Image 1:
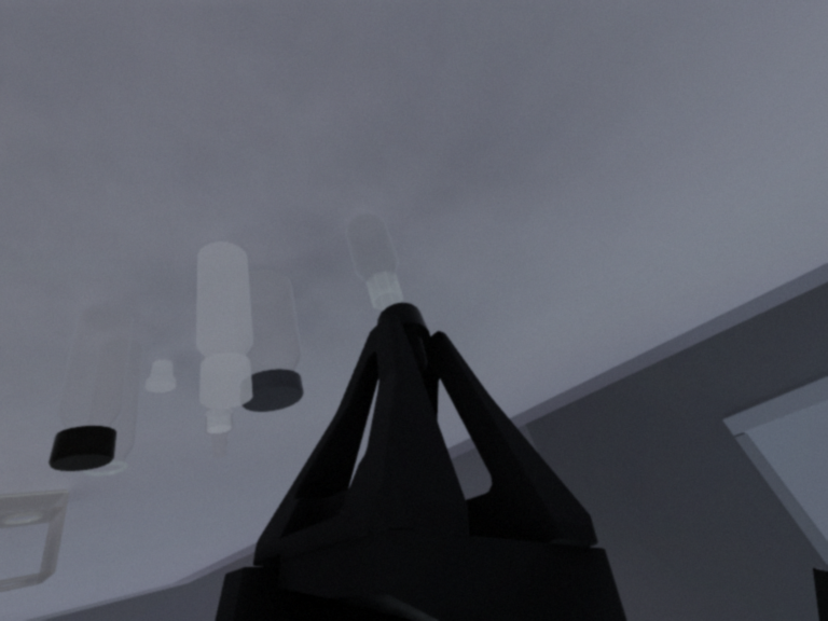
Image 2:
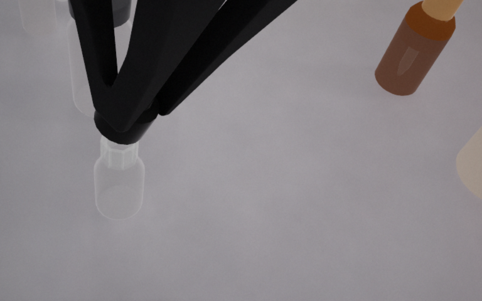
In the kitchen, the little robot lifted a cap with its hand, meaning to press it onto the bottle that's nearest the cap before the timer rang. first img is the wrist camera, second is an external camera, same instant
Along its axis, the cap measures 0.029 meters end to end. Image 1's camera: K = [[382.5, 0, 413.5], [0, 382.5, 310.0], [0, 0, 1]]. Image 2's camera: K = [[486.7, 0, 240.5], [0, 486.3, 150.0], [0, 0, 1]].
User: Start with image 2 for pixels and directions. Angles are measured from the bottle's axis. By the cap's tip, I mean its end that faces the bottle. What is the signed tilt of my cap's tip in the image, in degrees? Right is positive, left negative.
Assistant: -20.7°
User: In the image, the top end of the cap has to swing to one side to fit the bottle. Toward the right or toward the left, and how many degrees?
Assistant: Toward the left, 20.7°
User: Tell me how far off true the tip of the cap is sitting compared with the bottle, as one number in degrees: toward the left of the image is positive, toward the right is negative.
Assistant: 20.7°
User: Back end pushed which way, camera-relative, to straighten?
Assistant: Away from the camera.
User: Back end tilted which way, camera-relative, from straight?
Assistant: Toward the camera.
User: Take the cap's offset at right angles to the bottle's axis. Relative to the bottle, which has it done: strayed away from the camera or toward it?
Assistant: toward
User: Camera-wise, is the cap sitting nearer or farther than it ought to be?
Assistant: nearer
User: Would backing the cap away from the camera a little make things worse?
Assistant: No
